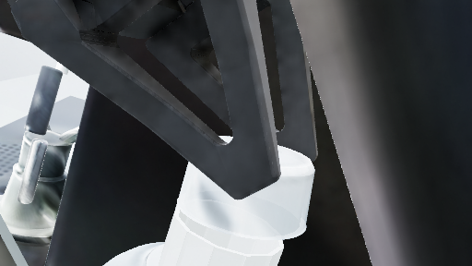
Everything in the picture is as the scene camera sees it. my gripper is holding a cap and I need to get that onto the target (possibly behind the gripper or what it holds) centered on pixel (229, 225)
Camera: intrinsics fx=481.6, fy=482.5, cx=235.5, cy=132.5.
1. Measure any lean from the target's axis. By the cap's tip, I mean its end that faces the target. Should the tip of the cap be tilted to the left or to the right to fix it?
The tip should be tilted to the left.
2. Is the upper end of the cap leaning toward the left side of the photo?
Yes
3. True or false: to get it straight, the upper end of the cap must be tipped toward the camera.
True
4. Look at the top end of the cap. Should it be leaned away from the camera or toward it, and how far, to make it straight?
Toward the camera, 2 degrees
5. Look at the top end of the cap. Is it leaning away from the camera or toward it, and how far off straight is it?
Away from the camera, 2 degrees
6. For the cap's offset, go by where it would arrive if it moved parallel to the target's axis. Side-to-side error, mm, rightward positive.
2 mm
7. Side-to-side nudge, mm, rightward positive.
-2 mm
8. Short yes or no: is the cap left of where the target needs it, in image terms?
No
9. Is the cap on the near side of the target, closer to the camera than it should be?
No
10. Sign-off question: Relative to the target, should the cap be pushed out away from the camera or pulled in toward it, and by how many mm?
In toward the camera, 5 mm
